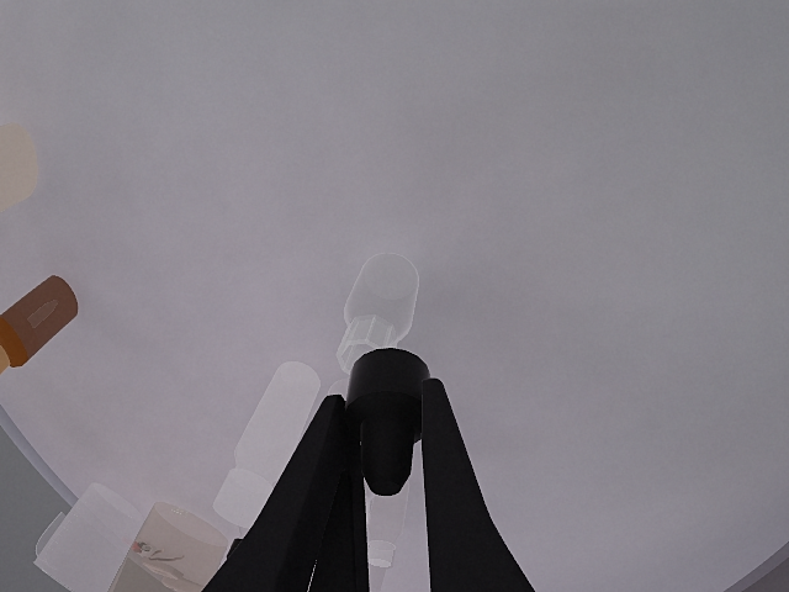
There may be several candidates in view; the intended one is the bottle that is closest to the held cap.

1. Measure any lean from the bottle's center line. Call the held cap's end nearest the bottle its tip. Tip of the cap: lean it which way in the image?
Right
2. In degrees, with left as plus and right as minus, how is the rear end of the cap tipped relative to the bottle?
-6°
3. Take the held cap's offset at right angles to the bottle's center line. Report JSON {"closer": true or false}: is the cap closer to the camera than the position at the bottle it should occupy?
{"closer": true}
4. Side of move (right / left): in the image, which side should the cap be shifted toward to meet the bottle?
Left
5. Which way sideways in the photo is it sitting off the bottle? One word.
right
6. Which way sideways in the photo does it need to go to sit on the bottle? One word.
left
